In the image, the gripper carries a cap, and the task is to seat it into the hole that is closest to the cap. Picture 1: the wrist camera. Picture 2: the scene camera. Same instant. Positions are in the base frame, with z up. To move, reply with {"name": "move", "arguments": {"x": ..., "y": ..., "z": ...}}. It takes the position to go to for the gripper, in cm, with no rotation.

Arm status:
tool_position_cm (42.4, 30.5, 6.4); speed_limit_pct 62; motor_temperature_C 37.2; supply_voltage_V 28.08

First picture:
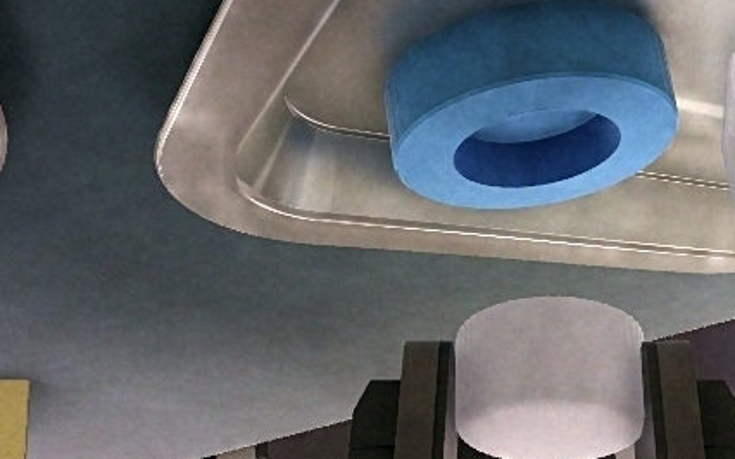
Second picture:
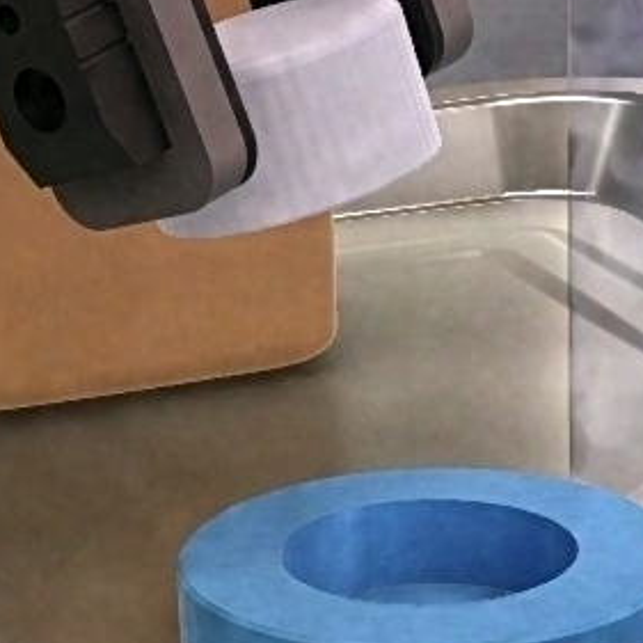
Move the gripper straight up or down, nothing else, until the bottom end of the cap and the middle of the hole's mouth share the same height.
{"name": "move", "arguments": {"x": 42.4, "y": 30.5, "z": 2.6}}
